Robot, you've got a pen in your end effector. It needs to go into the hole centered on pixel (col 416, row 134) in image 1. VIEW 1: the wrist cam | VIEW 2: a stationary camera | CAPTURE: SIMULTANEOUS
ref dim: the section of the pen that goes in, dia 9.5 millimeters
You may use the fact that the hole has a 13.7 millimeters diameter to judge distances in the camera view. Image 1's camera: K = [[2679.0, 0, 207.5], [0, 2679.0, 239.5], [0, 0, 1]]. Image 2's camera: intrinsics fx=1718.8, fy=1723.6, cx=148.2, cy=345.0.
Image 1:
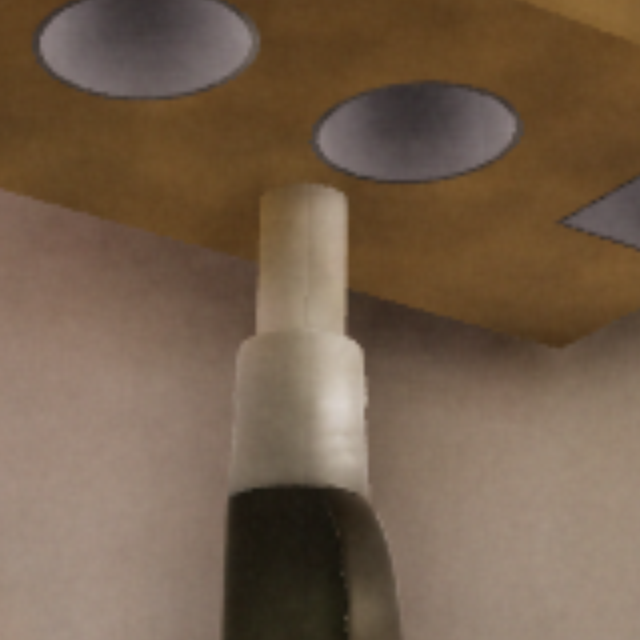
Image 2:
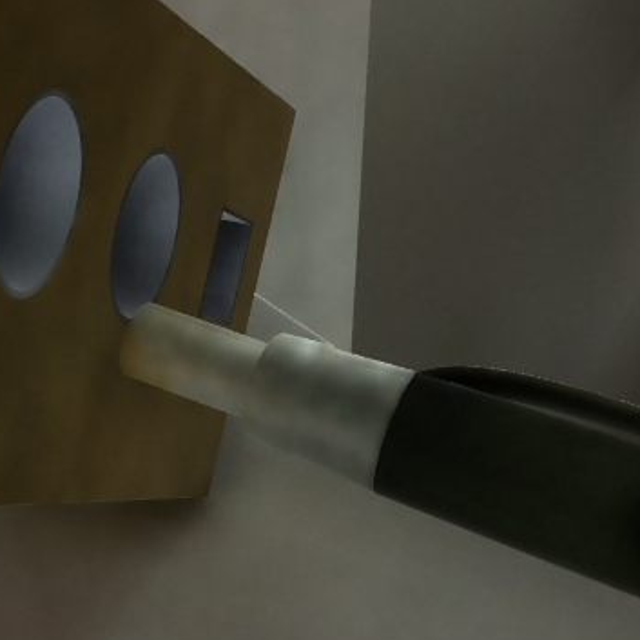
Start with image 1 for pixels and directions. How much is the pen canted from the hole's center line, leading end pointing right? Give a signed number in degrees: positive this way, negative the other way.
3

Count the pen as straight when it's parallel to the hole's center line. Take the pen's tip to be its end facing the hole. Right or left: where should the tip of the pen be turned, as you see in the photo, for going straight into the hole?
left

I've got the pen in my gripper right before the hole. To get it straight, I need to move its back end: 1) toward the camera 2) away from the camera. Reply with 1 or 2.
1

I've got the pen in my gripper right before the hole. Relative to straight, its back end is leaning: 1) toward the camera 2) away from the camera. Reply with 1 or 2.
2

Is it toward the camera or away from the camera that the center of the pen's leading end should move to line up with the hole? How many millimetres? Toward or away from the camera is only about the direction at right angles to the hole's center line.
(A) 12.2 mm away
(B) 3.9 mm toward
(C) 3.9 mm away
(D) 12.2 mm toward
B

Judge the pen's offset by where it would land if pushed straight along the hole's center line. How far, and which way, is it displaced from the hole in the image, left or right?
8.2 mm left

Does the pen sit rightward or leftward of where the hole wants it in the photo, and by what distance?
Leftward, 8.2 mm
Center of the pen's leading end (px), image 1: (303, 196)
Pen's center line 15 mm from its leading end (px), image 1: (302, 400)
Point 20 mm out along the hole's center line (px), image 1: (436, 399)
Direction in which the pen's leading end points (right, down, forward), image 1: [0.02, -0.94, 0.35]
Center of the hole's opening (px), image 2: (147, 236)
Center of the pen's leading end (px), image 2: (134, 337)
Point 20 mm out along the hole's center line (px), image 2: (381, 285)
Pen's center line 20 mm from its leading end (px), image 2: (368, 422)
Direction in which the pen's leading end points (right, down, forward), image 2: [-0.89, -0.32, 0.32]
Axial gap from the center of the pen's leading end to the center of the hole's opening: 2.3 mm
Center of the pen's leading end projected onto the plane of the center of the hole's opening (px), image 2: (108, 331)
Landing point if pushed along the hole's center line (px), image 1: (302, 168)

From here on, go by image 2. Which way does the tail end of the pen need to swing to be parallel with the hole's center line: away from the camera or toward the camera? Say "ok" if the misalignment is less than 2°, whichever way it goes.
ok

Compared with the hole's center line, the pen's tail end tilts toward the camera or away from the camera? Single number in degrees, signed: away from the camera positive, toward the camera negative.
1

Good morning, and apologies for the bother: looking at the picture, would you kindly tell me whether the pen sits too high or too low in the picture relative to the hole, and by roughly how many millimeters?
Too low, by 8.1 mm
